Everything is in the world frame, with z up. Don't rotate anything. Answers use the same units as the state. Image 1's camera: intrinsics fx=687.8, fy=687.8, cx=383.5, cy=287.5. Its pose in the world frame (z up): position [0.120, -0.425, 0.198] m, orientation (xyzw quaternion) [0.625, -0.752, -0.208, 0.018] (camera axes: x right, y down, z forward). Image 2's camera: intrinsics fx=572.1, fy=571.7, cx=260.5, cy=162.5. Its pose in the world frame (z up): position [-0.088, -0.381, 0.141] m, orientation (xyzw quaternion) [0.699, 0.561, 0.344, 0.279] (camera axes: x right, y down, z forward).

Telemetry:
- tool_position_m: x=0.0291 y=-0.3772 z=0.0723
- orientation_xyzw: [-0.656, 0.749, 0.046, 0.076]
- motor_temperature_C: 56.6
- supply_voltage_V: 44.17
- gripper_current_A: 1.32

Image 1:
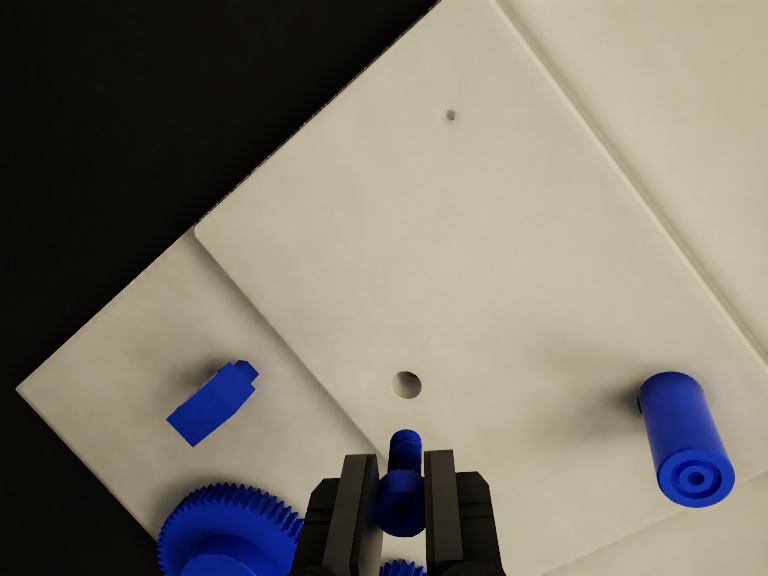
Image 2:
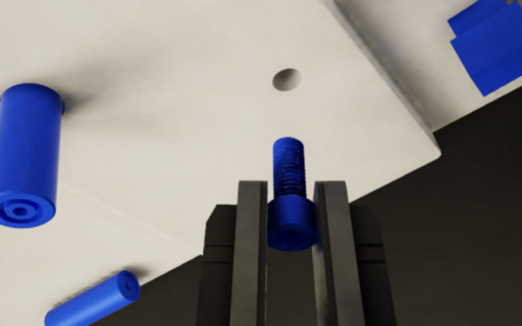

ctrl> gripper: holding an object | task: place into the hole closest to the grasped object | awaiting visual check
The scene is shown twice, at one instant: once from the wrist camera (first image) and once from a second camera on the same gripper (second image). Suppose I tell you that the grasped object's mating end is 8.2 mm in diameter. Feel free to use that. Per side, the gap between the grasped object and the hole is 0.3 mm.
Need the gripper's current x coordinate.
0.0291 m
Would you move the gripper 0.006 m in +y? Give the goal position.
x=0.0291 y=-0.3712 z=0.0723
